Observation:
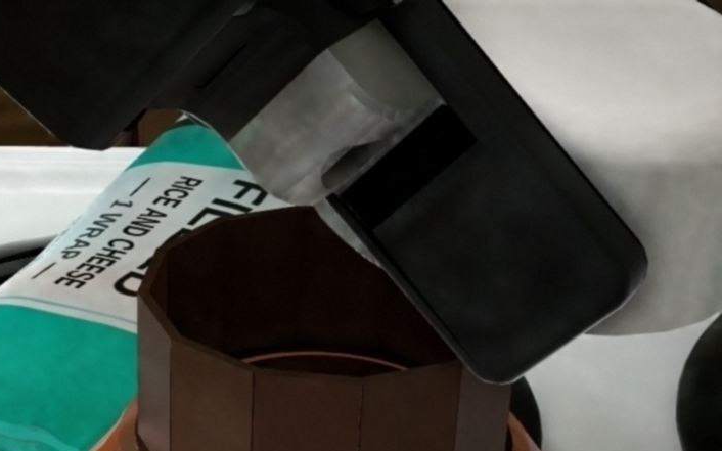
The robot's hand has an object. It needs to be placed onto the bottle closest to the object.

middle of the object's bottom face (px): (520, 208)
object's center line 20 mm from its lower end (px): (567, 58)
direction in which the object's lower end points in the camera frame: [-0.18, 0.82, 0.54]
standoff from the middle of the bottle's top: 12.1 mm
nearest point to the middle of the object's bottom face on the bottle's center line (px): (335, 196)
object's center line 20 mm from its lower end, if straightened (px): (536, 50)
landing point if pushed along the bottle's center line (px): (510, 298)

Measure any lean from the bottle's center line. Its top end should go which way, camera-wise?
Away from the camera.

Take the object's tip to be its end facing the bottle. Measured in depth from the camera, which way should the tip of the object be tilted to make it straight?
Toward the camera

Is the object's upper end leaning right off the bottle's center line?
yes

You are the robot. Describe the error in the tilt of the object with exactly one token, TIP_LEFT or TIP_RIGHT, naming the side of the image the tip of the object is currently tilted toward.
TIP_LEFT
